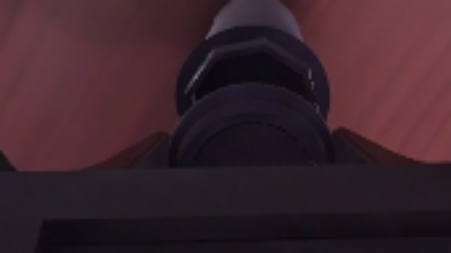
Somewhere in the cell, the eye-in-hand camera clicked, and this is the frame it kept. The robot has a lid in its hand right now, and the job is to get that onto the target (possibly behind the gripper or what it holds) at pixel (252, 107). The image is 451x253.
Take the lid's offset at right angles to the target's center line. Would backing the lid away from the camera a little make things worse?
Yes

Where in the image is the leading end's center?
[251, 160]

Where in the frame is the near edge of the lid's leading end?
[254, 82]

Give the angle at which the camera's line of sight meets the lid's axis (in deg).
32.8

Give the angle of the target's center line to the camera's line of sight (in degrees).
29.5

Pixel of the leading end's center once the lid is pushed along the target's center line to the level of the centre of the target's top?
[252, 136]
